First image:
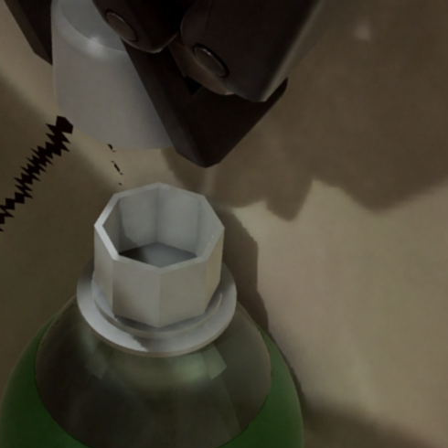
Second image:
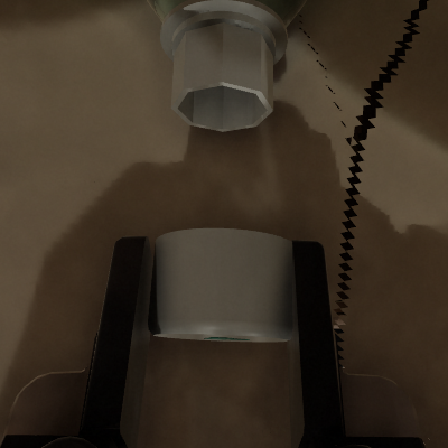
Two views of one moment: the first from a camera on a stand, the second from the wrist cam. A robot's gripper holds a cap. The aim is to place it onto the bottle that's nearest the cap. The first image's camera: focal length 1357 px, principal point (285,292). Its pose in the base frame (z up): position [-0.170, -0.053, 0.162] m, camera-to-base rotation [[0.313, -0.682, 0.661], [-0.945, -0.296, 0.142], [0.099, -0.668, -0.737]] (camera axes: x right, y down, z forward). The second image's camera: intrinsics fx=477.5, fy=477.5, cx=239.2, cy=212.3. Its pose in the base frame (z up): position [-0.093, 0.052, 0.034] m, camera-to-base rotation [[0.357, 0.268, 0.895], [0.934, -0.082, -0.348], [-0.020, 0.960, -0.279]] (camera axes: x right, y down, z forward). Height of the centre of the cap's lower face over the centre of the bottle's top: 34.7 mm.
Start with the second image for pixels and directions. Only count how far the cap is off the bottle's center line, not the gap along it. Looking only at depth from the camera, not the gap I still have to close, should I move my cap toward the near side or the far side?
Toward the far side.
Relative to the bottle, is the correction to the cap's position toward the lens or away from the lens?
Away from the lens
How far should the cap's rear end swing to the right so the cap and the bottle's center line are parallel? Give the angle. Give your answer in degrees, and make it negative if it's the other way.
1
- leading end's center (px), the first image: (142,88)
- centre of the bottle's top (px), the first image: (160,226)
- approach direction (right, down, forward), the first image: [-0.10, 0.67, 0.74]
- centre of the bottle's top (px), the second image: (222,109)
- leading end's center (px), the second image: (225,246)
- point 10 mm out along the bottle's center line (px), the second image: (220,147)
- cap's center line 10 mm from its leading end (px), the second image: (223,293)
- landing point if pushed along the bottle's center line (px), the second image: (230,102)
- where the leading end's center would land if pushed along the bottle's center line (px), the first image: (138,231)
